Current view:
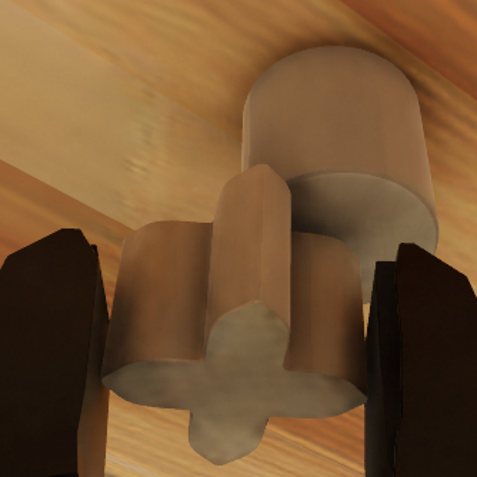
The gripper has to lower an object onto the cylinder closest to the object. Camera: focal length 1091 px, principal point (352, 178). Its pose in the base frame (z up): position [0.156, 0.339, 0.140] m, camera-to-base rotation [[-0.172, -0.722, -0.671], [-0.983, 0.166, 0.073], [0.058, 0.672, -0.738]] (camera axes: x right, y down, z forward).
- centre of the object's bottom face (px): (243, 250)
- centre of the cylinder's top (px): (340, 244)
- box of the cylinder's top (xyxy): [240, 170, 440, 310]
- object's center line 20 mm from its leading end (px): (237, 362)
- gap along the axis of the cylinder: 0.22 cm
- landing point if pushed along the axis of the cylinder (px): (243, 239)
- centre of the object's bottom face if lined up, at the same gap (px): (341, 255)
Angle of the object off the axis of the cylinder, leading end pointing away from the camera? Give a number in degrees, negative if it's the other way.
1
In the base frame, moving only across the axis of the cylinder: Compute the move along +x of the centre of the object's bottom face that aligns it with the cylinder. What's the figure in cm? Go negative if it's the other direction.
-0.43
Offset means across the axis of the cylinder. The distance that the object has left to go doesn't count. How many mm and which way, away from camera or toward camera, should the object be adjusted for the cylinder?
1.6 mm away from the camera.
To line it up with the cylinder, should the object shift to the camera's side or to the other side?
the other side
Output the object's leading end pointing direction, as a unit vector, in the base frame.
[-0.01, -0.02, -1.00]
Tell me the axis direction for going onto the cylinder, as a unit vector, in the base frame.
[0.00, 0.00, -1.00]
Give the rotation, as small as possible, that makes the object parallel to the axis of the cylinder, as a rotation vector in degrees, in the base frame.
[1, -1, 0]
